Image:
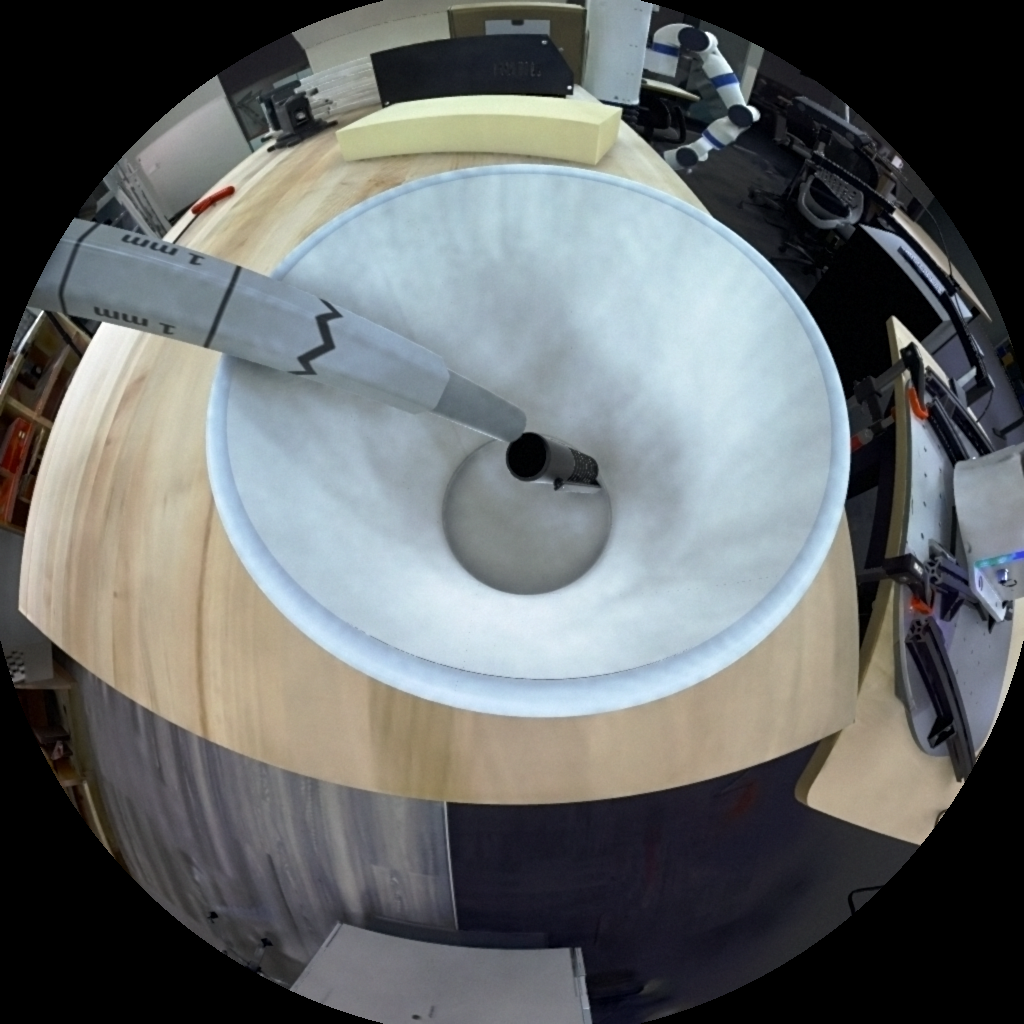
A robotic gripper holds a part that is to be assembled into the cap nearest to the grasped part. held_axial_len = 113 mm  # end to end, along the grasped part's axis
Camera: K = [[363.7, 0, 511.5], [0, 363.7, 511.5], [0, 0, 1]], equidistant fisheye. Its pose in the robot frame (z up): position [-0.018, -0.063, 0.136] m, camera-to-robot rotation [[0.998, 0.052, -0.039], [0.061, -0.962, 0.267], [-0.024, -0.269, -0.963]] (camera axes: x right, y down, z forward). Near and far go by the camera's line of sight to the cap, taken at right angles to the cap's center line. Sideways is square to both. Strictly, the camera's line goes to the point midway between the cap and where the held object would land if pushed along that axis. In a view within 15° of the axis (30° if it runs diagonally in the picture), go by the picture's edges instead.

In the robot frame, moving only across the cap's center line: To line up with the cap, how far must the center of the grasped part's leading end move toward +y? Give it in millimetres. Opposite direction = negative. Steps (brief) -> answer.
Move toward the bottom of the picture ≈ 6.3 mm, along [-0.25, -0.87, -0.43]
Move further from the camera ≈ -3.8 mm, along [-0.86, 0.40, -0.32]
y: 6.3 × -0.87 + -3.8 × 0.4 = -7.0 mm
=> -7.0

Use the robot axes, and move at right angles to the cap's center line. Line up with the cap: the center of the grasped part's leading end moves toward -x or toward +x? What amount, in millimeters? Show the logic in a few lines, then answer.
Move toward the bottom of the picture ≈ 6.3 mm, along [-0.25, -0.87, -0.43]
Move further from the camera ≈ -3.8 mm, along [-0.86, 0.40, -0.32]
x: 6.3 × -0.25 + -3.8 × -0.86 = 1.7 mm
=> 1.7 mm +x

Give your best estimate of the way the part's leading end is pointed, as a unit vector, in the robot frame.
[0.53, 0.18, -0.83]

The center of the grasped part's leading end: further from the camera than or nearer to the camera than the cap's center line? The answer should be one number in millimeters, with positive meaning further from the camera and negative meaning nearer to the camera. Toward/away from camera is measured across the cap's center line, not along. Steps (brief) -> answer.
Leading end at [510, 424], cap at [526, 456]
Gap along the axis ≈ 5.5 mm
Pushed straight in, it lands at [521, 428]
Its miss has a component of 13.7 px further from the camera
Scale that way ≈ 3.58 px/mm
Offset = 13.7 / 3.58 = 3.8 mm
=> 3.8

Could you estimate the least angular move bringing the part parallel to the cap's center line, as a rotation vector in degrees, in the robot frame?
[5, 4, 4]

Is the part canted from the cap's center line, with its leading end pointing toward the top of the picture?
No

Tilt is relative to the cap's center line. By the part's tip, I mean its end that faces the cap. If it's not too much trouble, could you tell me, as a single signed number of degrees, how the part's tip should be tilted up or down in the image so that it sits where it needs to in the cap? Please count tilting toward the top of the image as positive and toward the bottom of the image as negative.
+4°

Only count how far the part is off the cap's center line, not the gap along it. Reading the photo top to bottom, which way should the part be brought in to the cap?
Toward the bottom

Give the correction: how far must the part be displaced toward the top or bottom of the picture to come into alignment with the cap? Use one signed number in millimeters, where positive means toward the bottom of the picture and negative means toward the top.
+6.3 mm

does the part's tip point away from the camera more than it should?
no

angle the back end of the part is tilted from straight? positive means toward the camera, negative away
-7°
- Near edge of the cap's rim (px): [545, 462]
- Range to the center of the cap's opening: 8.9 cm
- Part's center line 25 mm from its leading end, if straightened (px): [441, 400]
